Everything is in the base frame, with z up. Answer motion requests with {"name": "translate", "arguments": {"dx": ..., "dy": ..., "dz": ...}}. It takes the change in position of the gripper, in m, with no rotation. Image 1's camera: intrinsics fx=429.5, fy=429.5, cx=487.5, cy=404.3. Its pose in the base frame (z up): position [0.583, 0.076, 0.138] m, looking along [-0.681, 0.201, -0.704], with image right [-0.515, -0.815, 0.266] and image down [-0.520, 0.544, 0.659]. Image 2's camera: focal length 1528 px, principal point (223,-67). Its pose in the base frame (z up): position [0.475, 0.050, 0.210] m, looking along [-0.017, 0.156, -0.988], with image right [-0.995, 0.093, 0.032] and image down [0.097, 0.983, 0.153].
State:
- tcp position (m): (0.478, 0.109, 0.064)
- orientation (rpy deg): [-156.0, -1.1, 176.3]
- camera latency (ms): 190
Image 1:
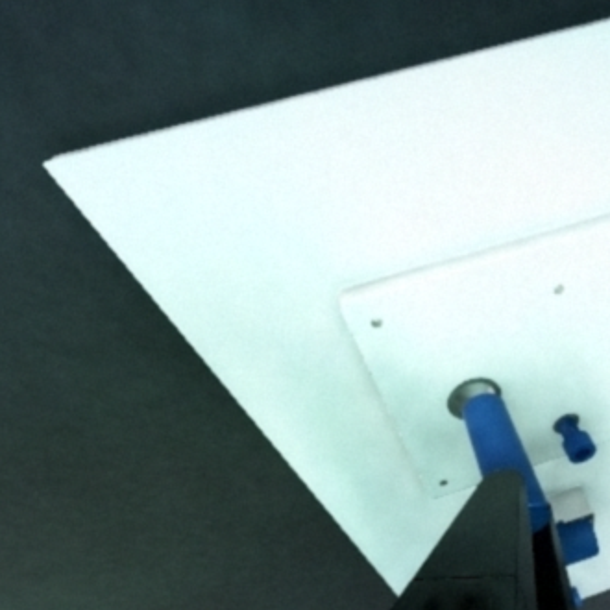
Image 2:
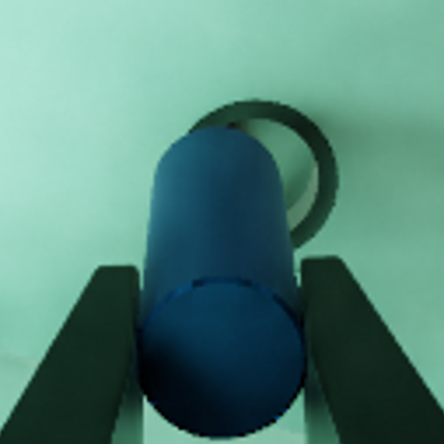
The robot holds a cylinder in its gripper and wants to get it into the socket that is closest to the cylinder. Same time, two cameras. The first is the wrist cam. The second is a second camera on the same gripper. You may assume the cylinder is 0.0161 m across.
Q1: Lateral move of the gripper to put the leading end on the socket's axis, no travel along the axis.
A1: {"name": "translate", "arguments": {"dx": -0.005, "dy": 0.004, "dz": 0.000}}
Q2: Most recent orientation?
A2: [-156.0, -1.1, 176.3]
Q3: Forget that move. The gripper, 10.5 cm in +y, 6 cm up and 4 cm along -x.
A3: {"name": "translate", "arguments": {"dx": -0.040, "dy": 0.105, "dz": 0.060}}
